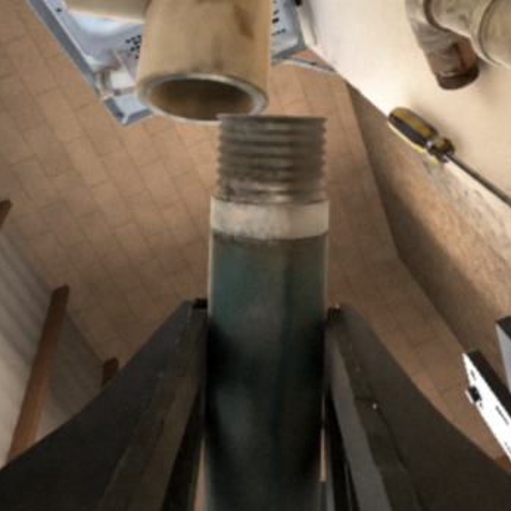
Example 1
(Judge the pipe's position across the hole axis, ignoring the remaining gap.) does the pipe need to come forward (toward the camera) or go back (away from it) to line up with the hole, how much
back, 11.1 mm
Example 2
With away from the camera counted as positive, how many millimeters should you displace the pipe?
11.1 mm
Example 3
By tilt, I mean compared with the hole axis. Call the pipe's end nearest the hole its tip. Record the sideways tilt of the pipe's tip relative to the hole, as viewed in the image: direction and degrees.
Left, 2°
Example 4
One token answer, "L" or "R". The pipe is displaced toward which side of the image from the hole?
R
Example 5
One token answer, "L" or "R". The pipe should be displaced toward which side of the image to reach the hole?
L
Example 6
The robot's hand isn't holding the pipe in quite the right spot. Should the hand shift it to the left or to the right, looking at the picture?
It should shift it to the left.
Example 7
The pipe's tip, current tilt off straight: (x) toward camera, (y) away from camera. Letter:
x
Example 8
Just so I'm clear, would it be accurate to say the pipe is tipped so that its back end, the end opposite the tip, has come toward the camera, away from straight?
No
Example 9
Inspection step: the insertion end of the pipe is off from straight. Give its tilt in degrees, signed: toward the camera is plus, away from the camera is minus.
21°
